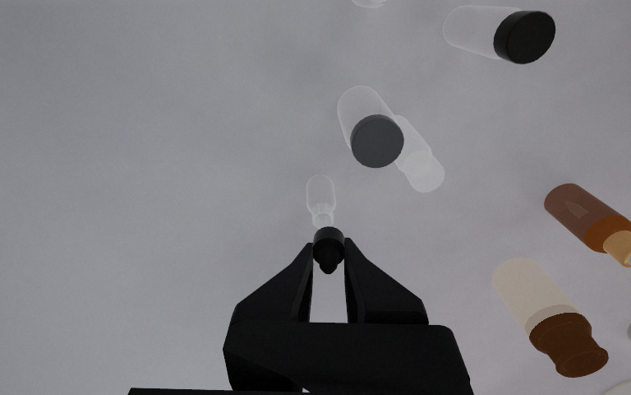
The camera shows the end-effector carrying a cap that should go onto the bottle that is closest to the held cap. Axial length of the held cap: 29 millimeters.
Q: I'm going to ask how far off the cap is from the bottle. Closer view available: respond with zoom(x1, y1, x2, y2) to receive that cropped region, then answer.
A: zoom(260, 170, 390, 300)
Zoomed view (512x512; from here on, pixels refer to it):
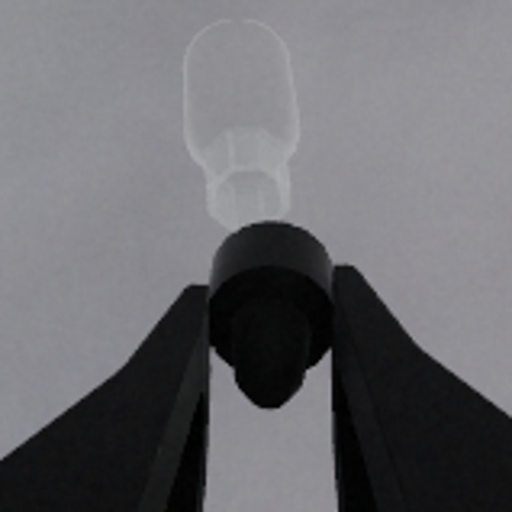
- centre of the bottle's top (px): (249, 198)
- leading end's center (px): (271, 275)
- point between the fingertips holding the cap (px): (270, 310)
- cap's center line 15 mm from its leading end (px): (271, 331)
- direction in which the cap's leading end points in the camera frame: [0.04, -0.39, 0.92]
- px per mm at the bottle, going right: 6.3
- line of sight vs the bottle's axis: 35.6°
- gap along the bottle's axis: 16.3 mm
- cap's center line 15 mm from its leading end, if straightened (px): (279, 344)
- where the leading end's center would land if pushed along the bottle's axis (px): (264, 210)
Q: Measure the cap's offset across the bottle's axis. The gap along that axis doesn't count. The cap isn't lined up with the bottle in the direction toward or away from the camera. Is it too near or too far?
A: Too far
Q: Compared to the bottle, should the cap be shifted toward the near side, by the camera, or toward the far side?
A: Toward the near side, 2.6 mm.
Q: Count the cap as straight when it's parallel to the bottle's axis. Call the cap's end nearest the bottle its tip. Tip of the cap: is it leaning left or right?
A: Right.
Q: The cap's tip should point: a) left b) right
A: a
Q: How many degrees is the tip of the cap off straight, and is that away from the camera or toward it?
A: 9.1°, away from the camera
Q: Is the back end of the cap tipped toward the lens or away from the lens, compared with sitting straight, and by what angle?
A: Toward the lens, 9.1°
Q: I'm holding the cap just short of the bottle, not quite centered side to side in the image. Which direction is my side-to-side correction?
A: Leftward.
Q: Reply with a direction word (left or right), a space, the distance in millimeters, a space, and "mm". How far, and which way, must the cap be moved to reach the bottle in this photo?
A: left 2.3 mm
